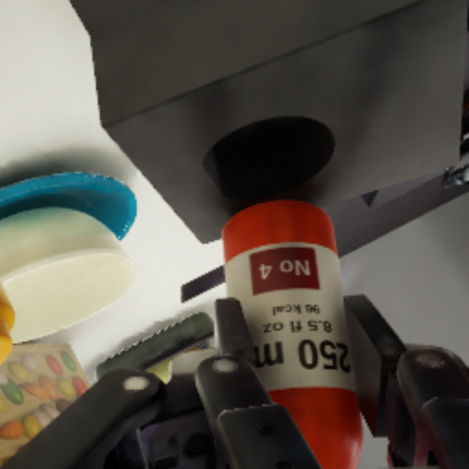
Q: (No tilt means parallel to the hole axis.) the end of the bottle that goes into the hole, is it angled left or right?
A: right

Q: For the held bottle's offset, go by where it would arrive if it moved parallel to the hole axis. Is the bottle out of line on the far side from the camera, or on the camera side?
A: On the far side from the camera, 24.0 mm.

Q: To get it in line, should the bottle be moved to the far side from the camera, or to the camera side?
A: To the camera side, 24.0 mm.
